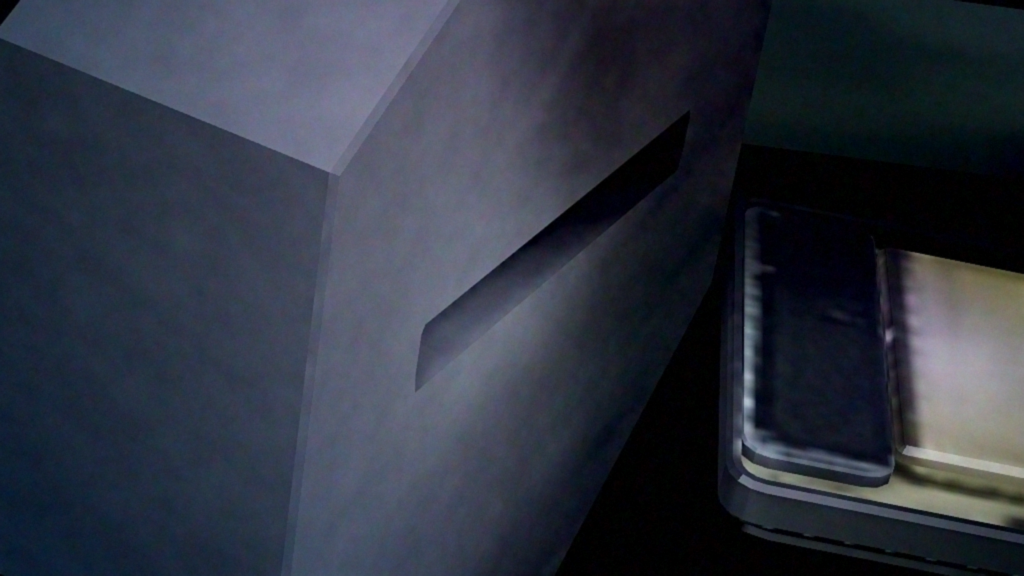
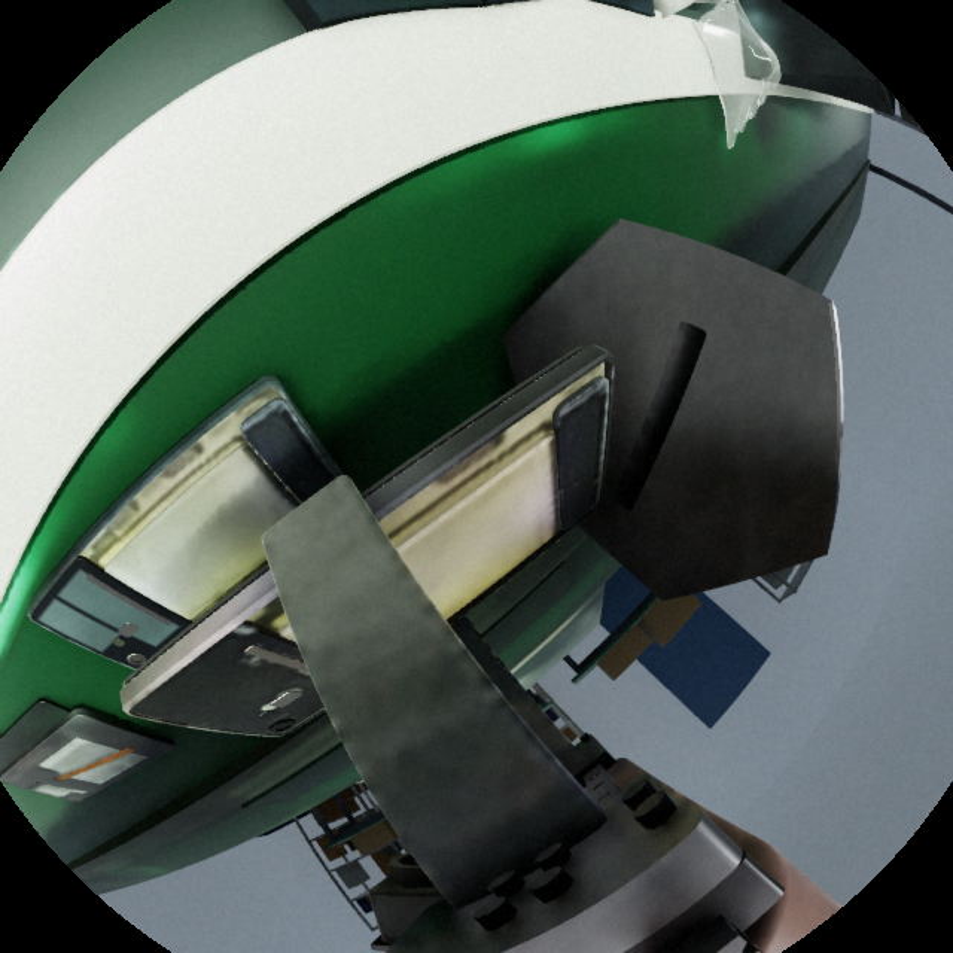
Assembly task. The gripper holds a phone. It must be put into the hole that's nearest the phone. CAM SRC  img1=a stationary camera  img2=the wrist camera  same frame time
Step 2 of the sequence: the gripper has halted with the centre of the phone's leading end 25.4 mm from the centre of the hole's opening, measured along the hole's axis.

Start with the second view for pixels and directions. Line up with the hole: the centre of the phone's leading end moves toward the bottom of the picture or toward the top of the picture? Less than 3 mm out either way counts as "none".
Down

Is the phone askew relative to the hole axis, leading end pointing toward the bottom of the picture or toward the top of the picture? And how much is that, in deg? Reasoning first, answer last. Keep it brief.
Leading end at [601, 436]
50 mm back along its center line: [481, 530]
If it were straight, that would be at [482, 486]
The difference has a component of 42.0 px toward the bottom of the picture
At about 3.7 px/mm, that's 42.0 / 3.7 = 11.4 mm
Its rear end leans asin(11.4 / 50) = 13° that way, so its leading end points toward the top of the picture
Answer: Up, 13 deg

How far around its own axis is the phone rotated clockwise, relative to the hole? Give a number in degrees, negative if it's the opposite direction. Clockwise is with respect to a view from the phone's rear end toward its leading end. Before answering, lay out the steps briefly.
Across its leading end, its midline runs from [592, 429] to [610, 443]
Matched to the hole, that would run from [592, 429] to [610, 442]
So it's rolled about 1° clockwise
Answer: +1

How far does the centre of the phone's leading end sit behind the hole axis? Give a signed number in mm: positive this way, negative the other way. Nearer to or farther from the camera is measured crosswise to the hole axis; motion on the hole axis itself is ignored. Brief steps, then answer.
The second view: leading end at [601, 436], hole at [656, 426]
The first view: leading end at [722, 345], hole at [563, 239]
Let g be the gap along the axis, d the offset away from the second view's camera, and s the offset downward in the second view
s ≈ -4.6 mm
In the second view it looks 18.0 mm out along the axis: 0.52 g + 0.86 d + 0.03 s = 18.0
In the first view it looks 25.7 mm out along the axis: 0.94 g + 0.33 d + 0.04 s = 25.7
Solving: g = 25.6 mm, d = 5.6 mm
Answer: +5.6

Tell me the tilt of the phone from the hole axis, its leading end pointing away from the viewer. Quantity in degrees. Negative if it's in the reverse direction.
-20
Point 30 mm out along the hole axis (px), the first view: [758, 318]
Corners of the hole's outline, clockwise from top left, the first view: [422, 326], [691, 108], [679, 168], [412, 394]
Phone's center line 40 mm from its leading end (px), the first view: [1008, 402]
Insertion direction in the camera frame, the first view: [-0.87, -0.36, 0.35]
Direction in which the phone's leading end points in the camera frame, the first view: [-0.98, -0.19, -0.02]
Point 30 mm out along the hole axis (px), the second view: [612, 447]
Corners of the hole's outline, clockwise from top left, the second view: [680, 319], [707, 332], [630, 512], [612, 498]
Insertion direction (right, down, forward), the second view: [0.79, -0.31, 0.52]
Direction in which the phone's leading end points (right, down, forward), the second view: [0.79, -0.58, 0.20]
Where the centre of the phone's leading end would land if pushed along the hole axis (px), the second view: [639, 420]
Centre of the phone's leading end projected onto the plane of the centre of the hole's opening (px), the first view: [561, 279]

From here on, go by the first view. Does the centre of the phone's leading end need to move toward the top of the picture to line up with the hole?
Yes

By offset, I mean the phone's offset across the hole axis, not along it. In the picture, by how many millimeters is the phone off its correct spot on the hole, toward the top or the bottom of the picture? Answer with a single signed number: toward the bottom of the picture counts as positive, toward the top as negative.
+5.2 mm
